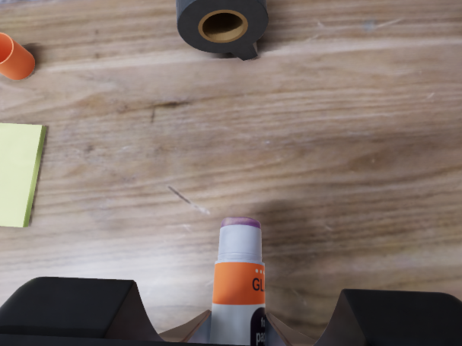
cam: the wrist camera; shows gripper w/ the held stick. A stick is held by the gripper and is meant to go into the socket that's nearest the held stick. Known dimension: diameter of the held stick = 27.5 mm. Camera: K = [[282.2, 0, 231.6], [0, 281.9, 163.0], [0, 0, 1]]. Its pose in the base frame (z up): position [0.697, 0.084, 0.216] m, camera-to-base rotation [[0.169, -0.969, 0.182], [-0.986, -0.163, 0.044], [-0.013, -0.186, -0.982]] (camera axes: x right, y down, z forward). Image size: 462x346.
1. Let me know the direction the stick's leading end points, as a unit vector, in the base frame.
[0.95, 0.12, -0.30]
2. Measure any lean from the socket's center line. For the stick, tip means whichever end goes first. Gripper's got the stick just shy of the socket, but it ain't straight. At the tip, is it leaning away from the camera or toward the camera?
Away
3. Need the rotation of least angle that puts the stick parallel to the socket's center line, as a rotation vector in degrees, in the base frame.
[4, -17, 7]
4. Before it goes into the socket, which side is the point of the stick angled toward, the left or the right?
It's angled toward the right.
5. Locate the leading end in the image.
(240,220)
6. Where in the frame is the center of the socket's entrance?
(223,27)
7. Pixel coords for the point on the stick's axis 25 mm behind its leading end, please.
(239,264)
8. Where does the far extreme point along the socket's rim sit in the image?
(224,40)
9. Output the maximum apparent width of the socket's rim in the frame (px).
42 px
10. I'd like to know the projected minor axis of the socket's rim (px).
27 px
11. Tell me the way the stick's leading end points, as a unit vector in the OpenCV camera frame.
[0.04, -0.88, 0.47]
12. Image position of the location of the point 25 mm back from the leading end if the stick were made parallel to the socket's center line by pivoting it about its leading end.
(244,264)
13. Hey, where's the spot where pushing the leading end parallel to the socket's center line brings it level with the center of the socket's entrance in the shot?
(223,27)
